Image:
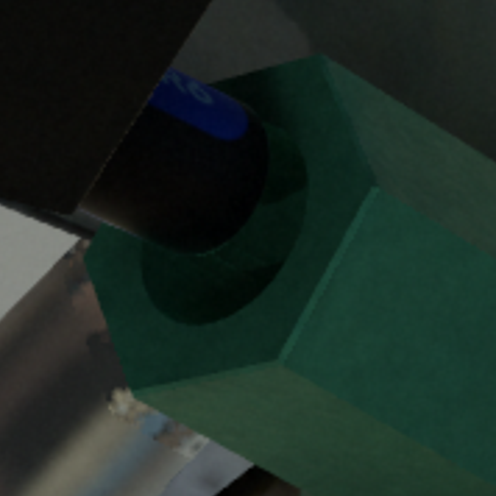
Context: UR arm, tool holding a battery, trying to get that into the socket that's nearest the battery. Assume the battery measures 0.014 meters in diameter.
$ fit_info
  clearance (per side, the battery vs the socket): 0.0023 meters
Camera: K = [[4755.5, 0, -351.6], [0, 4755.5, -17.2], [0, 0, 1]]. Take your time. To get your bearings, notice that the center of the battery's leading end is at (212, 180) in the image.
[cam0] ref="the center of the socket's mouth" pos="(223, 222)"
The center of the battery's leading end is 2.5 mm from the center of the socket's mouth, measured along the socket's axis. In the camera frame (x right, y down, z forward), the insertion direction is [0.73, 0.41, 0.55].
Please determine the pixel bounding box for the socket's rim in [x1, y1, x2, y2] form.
[140, 122, 308, 324]
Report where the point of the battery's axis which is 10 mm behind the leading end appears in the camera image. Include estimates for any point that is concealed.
(129, 140)
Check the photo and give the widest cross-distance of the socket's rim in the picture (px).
221 px
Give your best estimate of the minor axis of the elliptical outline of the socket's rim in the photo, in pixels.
144 px
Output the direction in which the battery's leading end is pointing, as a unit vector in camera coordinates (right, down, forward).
[0.75, 0.36, 0.55]
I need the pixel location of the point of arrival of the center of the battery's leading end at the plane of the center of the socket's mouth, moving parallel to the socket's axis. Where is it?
(232, 192)
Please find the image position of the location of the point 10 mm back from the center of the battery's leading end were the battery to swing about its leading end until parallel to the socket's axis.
(133, 133)
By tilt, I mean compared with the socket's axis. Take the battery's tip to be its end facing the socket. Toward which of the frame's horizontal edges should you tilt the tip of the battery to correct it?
Toward the bottom edge
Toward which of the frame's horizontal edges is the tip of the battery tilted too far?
Toward the top edge
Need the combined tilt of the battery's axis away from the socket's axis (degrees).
4°
